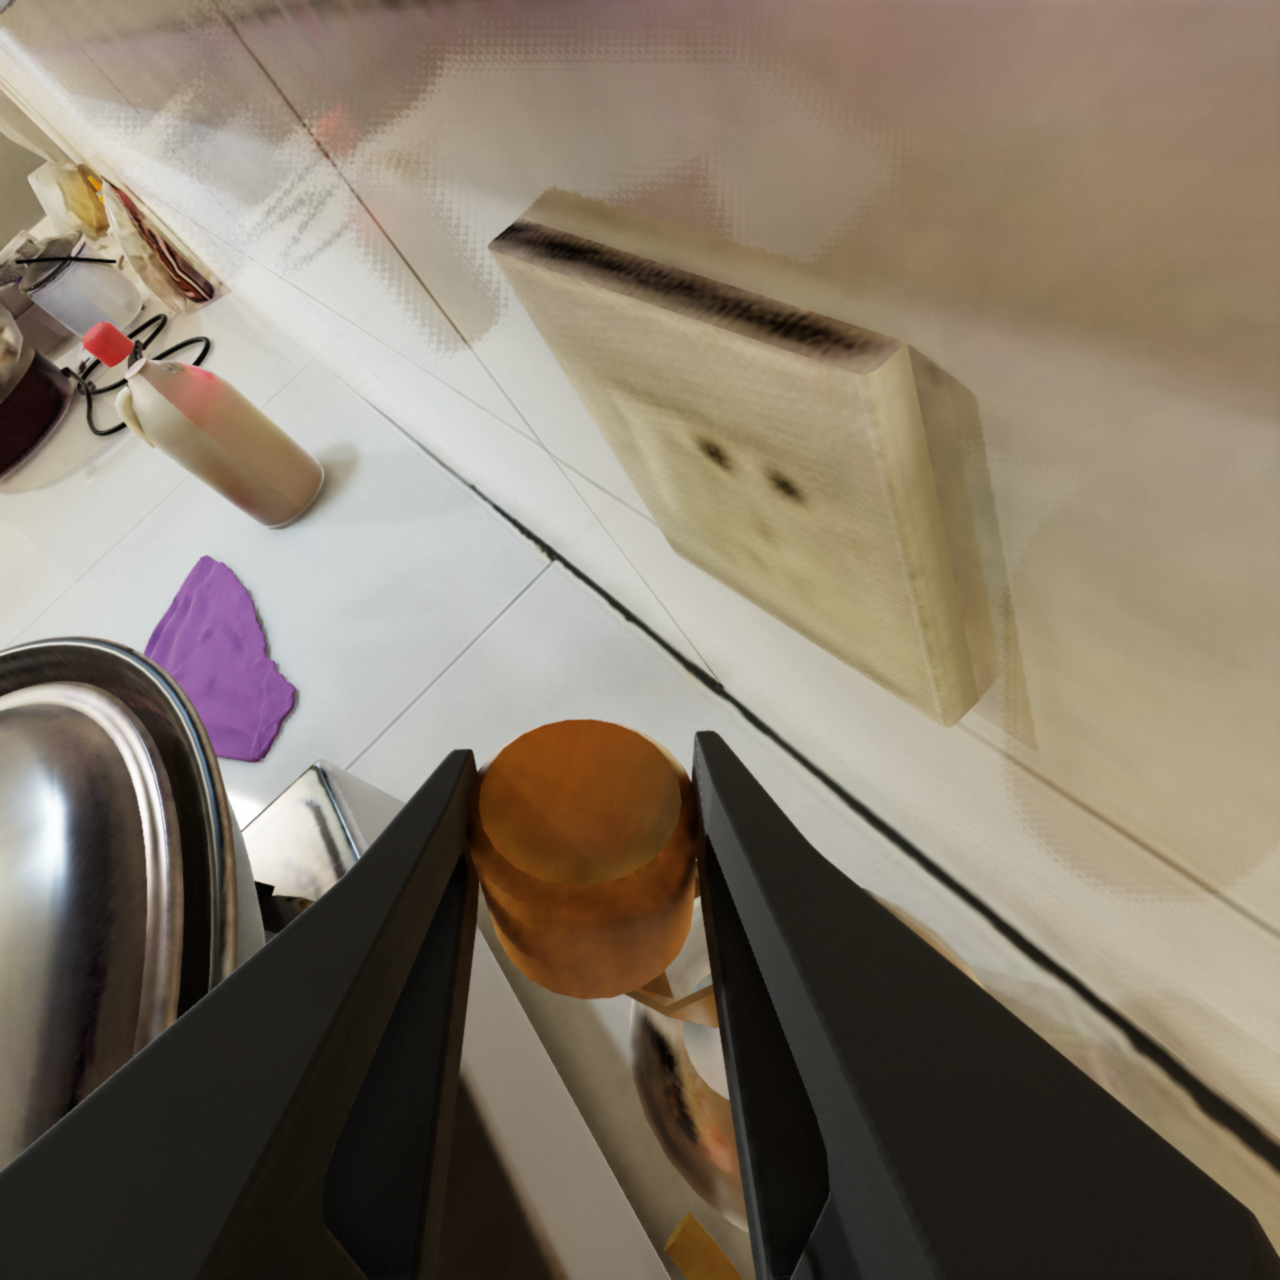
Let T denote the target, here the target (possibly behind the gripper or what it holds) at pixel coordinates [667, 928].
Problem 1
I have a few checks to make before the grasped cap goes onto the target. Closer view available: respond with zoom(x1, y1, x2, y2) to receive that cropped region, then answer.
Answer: zoom(360, 750, 840, 1230)
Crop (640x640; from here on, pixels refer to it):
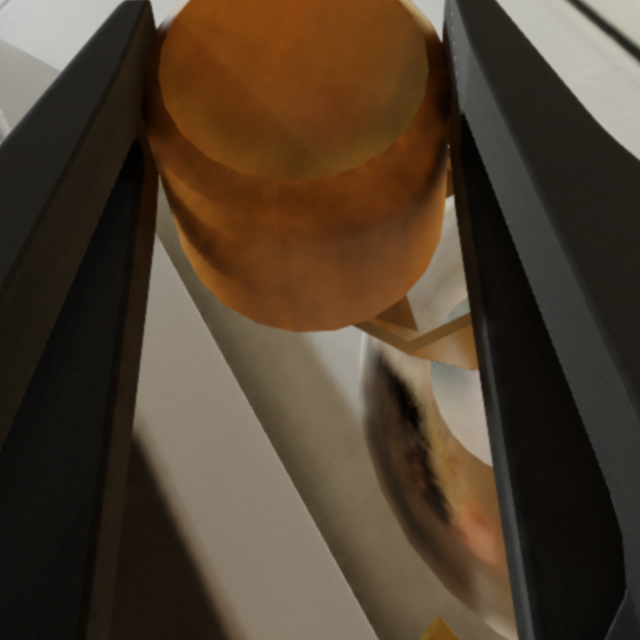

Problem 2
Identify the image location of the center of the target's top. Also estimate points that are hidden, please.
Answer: (410, 238)

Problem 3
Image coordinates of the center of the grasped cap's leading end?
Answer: (310, 195)

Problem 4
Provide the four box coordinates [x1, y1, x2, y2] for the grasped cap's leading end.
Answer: [175, 84, 445, 332]

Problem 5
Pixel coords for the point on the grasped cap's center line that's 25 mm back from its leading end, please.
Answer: (309, 78)

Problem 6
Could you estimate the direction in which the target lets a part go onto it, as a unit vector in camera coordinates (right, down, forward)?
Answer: [0.42, 0.49, 0.77]

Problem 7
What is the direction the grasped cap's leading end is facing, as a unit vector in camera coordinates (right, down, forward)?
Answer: [-0.04, 0.75, 0.67]

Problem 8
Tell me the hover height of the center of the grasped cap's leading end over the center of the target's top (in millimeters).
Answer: 20 mm

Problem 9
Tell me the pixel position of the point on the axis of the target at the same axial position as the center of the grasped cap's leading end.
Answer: (348, 208)

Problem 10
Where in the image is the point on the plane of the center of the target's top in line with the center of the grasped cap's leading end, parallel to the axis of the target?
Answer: (375, 226)

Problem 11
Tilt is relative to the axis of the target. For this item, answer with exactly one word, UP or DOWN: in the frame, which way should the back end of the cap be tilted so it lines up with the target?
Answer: DOWN

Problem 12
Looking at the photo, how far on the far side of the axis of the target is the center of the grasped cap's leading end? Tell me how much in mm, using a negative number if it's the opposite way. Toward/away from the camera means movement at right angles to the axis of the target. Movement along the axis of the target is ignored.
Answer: 6

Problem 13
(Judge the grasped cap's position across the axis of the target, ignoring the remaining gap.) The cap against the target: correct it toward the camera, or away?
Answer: toward the camera

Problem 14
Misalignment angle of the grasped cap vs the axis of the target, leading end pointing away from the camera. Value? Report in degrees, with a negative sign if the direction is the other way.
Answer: 17.3
